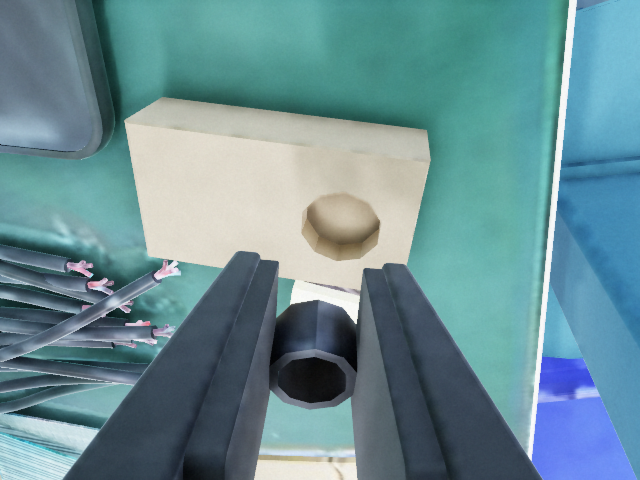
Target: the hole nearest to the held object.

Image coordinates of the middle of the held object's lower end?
(315, 330)
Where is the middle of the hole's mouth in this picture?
(340, 228)
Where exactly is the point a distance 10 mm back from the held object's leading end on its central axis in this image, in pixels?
(312, 377)
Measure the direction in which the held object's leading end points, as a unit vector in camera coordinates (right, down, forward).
[0.03, -0.56, 0.83]
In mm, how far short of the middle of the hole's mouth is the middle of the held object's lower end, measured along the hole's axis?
23 mm
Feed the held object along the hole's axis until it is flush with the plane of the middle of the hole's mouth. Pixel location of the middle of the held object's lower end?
(332, 255)
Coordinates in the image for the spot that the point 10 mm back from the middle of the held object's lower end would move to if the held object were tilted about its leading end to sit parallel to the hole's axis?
(304, 375)
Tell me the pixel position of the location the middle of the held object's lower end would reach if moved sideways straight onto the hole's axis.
(323, 300)
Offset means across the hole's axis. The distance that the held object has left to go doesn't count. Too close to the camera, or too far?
Too far.
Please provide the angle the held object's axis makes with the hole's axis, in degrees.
7
